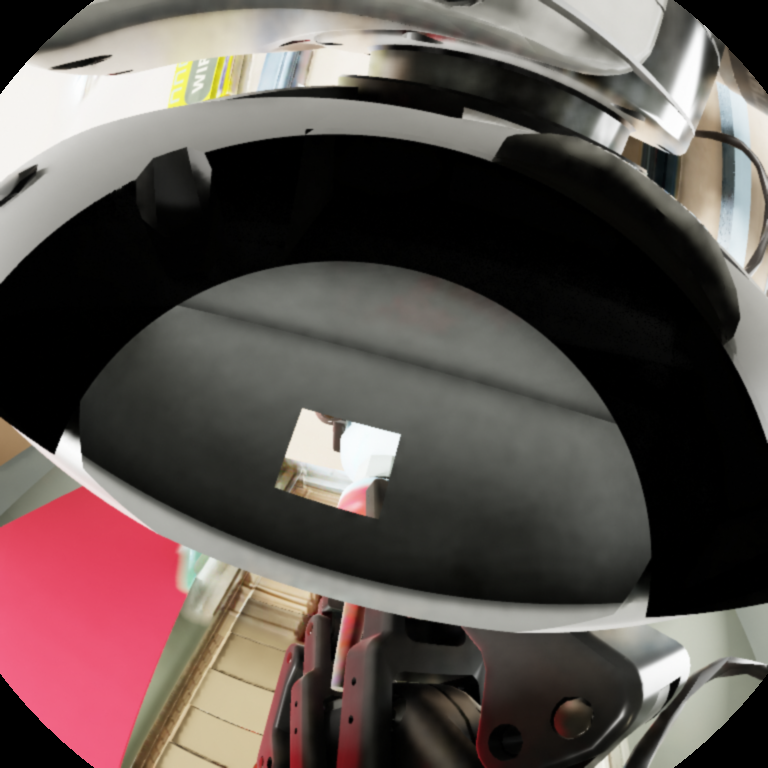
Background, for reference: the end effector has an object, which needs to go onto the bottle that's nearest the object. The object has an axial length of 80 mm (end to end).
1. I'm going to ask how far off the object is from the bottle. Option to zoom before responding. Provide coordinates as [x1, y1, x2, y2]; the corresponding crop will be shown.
[260, 470, 530, 740]
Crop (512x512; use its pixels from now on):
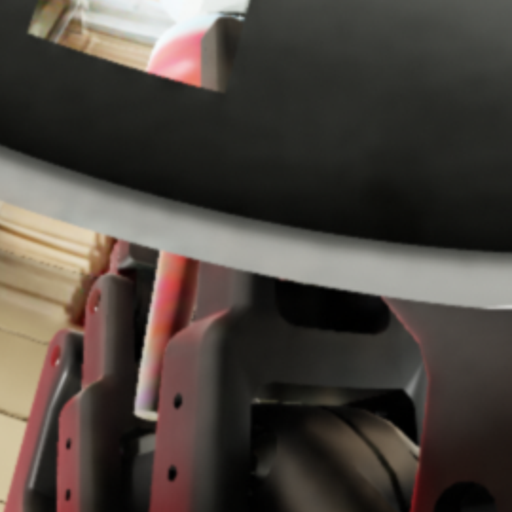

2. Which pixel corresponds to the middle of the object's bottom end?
(218,69)

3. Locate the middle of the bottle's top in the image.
(226,50)

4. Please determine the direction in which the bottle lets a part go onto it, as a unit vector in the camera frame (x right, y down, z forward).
[0.14, -0.41, 0.90]

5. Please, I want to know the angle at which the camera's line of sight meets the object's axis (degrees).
39 deg

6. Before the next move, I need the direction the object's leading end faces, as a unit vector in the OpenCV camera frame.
[0.09, -0.30, 0.95]

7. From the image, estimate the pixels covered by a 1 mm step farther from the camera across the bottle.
3.0

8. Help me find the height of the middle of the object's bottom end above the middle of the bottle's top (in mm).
9 mm

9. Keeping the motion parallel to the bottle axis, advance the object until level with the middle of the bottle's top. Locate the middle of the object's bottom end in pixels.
(224,43)

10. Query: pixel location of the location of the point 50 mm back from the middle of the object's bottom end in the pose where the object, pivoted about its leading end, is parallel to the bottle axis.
(171,268)

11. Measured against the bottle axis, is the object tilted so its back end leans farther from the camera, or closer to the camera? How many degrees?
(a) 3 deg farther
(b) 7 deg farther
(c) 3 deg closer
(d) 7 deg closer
d

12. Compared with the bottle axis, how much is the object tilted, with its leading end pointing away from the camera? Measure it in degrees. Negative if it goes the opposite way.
7

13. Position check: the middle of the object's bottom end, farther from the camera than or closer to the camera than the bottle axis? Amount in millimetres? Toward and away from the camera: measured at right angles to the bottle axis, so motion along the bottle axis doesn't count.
closer, 2 mm

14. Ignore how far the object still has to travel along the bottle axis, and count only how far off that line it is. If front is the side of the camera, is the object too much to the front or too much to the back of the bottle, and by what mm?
Too much to the front, 2 mm.

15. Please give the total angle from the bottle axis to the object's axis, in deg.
8 deg
